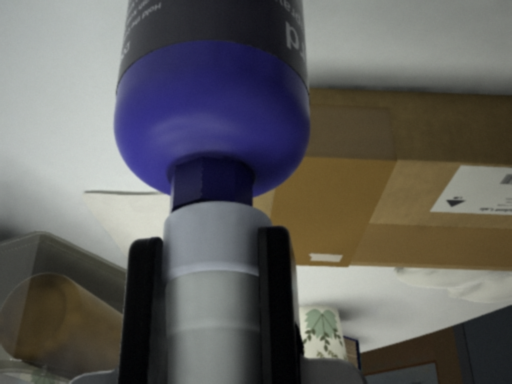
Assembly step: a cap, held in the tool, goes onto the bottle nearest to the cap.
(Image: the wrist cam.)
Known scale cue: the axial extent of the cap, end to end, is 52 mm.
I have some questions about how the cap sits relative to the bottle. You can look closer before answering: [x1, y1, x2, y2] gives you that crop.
[100, 94, 390, 384]
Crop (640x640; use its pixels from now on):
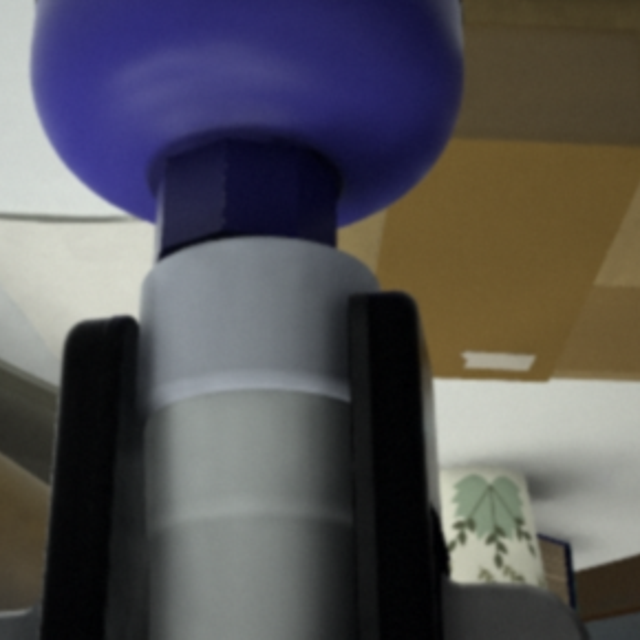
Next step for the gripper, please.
Move the cap 1.9 mm to the left. Then push it straight on.
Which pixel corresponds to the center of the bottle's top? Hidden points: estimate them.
(244, 275)
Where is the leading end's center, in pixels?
(261, 290)
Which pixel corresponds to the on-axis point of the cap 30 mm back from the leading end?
(259, 581)
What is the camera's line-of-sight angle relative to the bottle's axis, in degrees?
63 deg
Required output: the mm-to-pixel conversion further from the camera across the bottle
4.2
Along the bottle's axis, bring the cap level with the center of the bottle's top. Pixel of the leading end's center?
(261, 273)
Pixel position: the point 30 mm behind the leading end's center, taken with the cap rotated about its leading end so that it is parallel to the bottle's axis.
(255, 580)
